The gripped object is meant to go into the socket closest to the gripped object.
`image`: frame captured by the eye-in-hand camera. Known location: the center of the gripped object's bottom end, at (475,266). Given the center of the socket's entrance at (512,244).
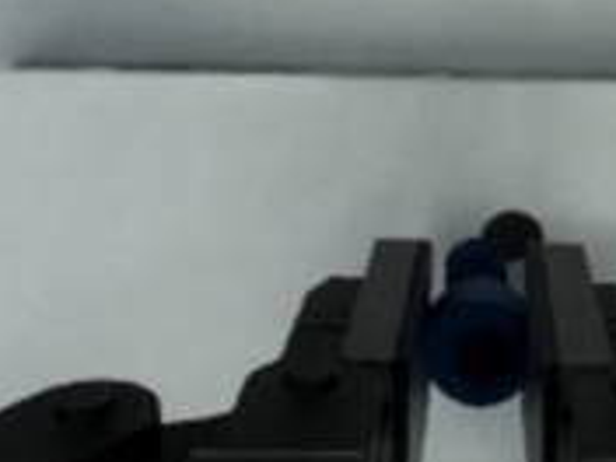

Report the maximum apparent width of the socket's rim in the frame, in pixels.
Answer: 66
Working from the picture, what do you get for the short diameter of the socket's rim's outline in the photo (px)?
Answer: 64
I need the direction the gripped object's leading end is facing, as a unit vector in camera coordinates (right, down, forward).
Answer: [-0.04, -0.15, 0.99]
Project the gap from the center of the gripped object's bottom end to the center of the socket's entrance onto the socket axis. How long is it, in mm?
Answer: Unclear from nearly end-on: roughly 0 to 16 mm. A look from the side would help.
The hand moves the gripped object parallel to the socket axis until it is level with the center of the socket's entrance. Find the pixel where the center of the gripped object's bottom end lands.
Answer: (475,263)
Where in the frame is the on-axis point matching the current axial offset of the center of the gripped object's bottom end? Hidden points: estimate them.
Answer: (512,246)
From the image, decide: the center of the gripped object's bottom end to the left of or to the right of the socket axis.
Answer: Left
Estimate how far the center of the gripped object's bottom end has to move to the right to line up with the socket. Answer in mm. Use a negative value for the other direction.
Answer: 5.1
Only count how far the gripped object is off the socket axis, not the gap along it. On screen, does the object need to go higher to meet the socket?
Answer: Yes
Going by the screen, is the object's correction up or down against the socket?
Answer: The correction is up on the screen.
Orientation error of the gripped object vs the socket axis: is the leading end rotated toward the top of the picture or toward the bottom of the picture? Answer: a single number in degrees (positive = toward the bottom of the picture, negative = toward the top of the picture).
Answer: -11
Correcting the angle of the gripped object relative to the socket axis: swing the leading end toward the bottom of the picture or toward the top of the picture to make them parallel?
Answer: Down
